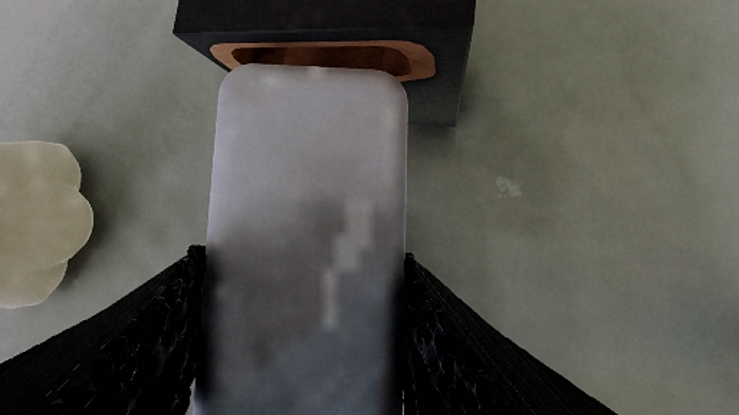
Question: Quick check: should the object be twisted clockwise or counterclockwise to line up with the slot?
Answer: counterclockwise

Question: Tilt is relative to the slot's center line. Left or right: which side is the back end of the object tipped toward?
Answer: Right

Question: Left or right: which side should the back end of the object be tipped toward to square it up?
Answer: Left

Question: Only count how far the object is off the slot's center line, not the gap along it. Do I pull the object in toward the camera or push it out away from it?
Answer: Push it out away from the camera, 5.3 mm.

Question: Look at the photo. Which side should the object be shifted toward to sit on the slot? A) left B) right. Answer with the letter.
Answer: B
